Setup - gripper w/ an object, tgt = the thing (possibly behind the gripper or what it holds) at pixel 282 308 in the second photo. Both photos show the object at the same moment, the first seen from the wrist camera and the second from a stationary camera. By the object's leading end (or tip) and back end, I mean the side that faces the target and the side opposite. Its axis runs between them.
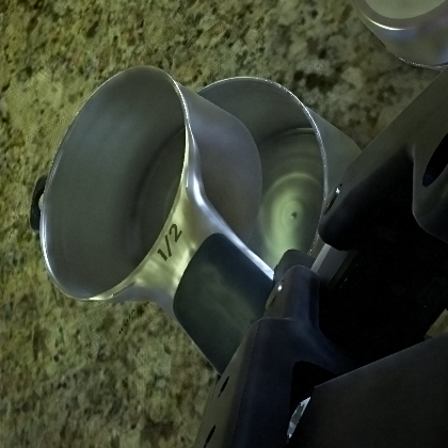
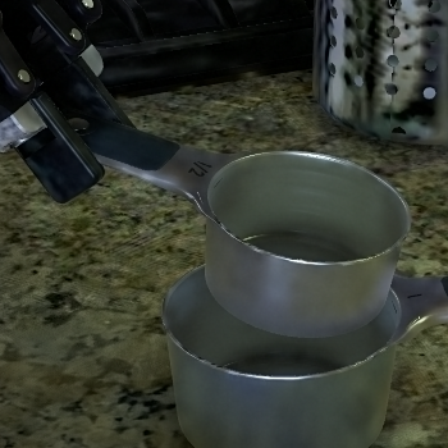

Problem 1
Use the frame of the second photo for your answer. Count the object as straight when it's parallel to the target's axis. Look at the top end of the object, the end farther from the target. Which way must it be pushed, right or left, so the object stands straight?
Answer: Left
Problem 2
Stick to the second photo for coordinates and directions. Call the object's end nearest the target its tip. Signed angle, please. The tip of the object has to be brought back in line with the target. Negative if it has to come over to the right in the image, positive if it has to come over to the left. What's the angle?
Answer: -7°
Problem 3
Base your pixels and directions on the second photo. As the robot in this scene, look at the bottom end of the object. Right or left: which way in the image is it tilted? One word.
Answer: left
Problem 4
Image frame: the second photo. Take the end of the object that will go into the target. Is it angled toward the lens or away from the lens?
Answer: Away from the lens
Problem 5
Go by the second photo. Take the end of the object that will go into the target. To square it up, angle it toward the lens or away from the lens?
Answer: Toward the lens
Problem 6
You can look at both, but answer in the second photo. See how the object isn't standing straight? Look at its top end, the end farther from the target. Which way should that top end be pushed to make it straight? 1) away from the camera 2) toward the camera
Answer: 1
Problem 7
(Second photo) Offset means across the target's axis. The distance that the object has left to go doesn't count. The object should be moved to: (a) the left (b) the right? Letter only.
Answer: a
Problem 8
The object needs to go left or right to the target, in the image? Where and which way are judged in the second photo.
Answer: Left
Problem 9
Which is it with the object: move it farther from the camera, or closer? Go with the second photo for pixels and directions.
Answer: Move it closer to the camera, 5 mm.
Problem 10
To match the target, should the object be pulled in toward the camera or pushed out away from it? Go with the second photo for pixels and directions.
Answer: Pulled in
